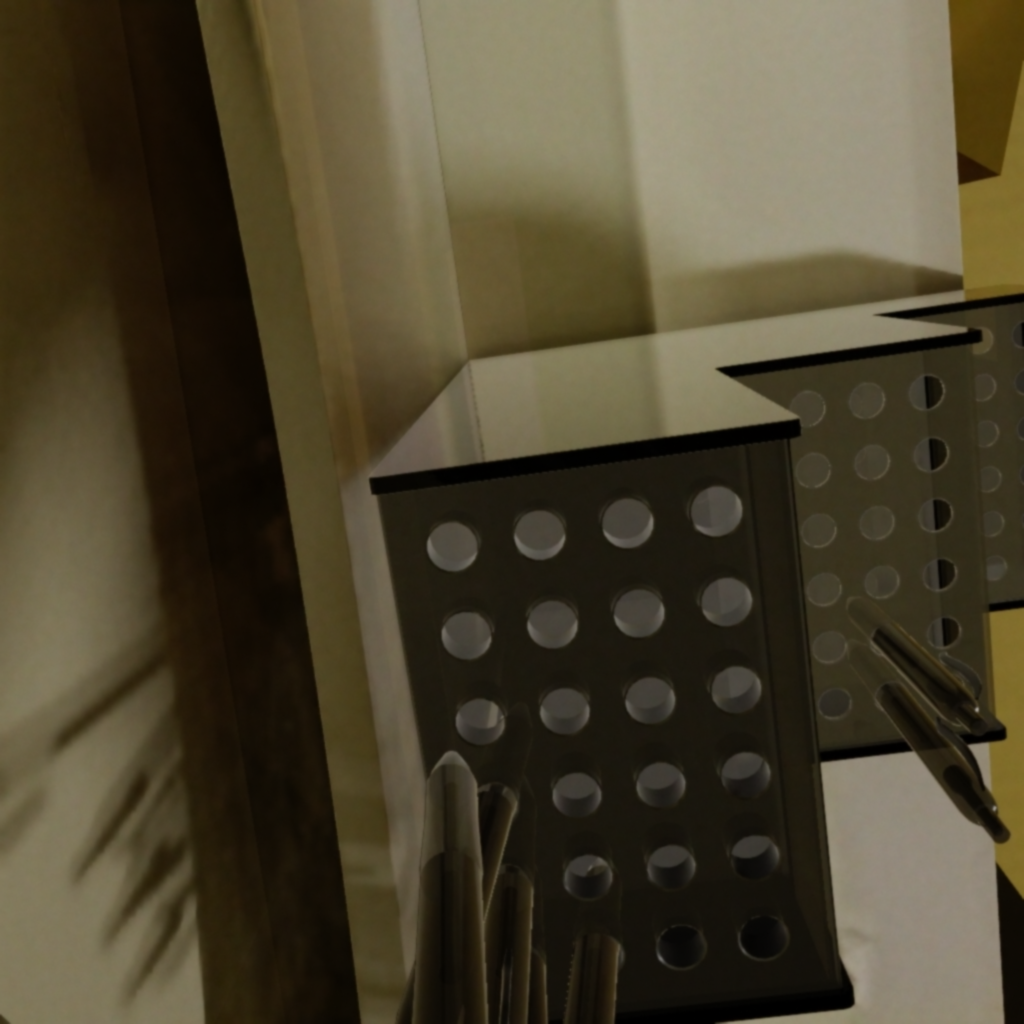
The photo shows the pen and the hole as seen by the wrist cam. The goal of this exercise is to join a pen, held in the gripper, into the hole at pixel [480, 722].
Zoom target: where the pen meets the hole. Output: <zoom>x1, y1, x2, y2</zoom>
<zoom>350, 660, 540, 850</zoom>
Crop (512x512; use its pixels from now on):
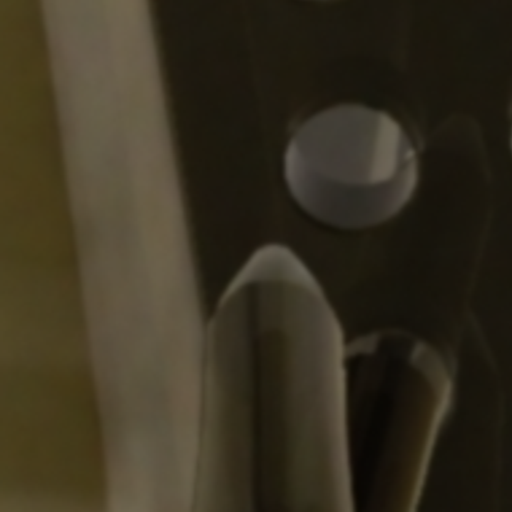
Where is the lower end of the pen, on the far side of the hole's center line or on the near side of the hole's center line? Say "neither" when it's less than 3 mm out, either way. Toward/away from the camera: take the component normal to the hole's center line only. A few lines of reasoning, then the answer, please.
Leading end at (274, 262), hole at (350, 168)
Gap along the axis ≈ 8.1 mm
Pushed straight in, it lands at (283, 222)
Its miss has a component of 67.1 px to the far side
Scale that way ≈ 11.21 px/mm
Offset = 67.1 / 11.21 = 6.0 mm
Answer: far side
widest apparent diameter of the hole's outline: 131 px
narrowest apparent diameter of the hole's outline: 122 px
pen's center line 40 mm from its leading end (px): (272, 485)
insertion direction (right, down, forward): [0.05, -0.20, 0.98]
